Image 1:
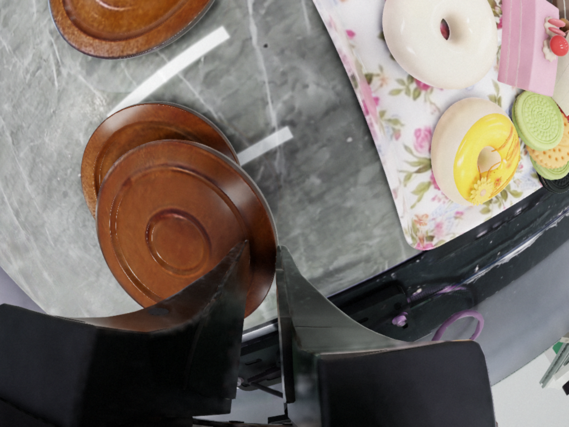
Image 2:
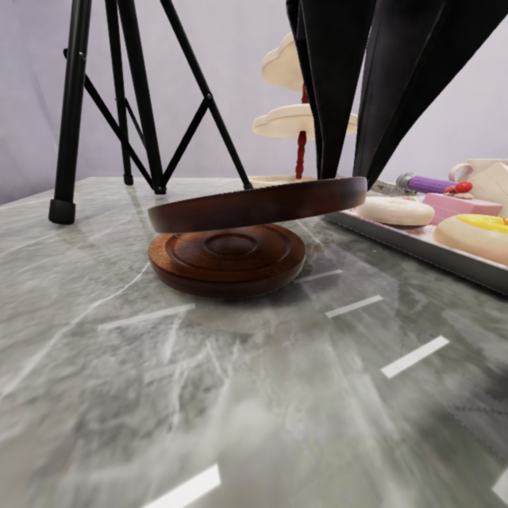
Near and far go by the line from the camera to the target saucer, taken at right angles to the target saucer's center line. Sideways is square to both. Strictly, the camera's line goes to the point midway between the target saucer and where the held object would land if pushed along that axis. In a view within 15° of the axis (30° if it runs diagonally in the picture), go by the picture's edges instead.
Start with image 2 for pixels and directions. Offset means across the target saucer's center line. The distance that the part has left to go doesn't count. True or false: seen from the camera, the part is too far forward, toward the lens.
True
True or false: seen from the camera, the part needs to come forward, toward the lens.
False
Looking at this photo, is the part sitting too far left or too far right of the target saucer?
It's sitting too far right.
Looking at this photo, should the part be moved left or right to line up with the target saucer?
It should be moved left.
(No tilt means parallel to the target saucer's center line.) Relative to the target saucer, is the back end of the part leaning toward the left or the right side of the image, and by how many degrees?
Toward the left side, 10 degrees
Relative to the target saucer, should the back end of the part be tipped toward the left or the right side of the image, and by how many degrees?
Toward the right side, 10 degrees
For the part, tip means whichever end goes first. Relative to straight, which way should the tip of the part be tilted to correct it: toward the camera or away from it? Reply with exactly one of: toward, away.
away
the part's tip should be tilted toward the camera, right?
no
